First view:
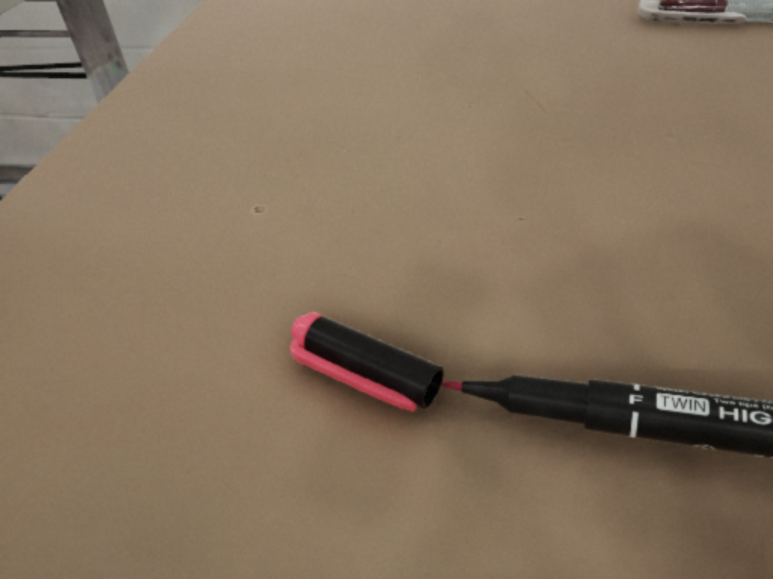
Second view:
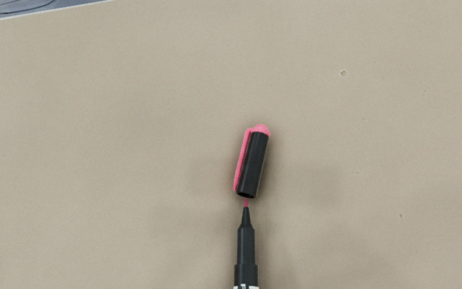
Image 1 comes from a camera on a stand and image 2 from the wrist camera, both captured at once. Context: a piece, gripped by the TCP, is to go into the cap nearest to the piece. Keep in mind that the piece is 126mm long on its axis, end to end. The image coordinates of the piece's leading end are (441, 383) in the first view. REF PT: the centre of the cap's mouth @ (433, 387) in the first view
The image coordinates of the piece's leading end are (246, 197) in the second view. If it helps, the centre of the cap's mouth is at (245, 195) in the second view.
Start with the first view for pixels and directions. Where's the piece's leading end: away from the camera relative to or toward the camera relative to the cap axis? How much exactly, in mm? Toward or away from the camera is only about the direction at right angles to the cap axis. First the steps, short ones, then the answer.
The first view: leading end at (441, 383), cap at (433, 387)
The second view: leading end at (246, 197), cap at (245, 195)
Let g be the gap along the axis, d the offset away from the first view's camera, and s the offset downward in the first view
s ≈ -1.6 mm
In the first view it looks 1.2 mm out along the axis: 0.96 g + 0.28 d = 1.2
In the second view it looks 0.4 mm across the axis (right is positive): 0.61 d - 0.8 s = 0.4
Solving: g = 1.7 mm, d = -1.4 mm
So: toward, 1.4 mm

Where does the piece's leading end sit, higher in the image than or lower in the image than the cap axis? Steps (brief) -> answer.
Leading end at (441, 383), cap at (433, 387)
Gap along the axis ≈ 1.7 mm
Pushed straight in, it lands at (434, 380)
Its miss has a component of 7.0 px up in the image
Scale that way ≈ 4.43 px/mm
Offset = 7.0 / 4.43 = 1.6 mm
So: higher

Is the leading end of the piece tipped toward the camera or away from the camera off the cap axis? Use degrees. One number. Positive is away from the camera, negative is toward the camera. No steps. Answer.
0

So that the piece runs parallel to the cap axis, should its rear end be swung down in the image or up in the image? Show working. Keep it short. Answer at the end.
Leading end at (441, 383)
50 mm back along its center line: (688, 418)
If it were straight, that would be at (674, 488)
The difference has a component of 70.1 px up in the image
At about 5.2 px/mm, that's 70.1 / 5.2 = 13.5 mm
Its rear end leans asin(13.5 / 50) = 16° that way, so its leading end points down in the image
So: down
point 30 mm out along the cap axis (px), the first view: (561, 445)
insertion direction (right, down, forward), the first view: [-0.85, -0.33, 0.41]
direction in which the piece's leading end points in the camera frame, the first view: [-0.93, -0.08, 0.36]
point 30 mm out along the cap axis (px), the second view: (231, 257)
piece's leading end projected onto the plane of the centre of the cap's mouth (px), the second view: (246, 194)
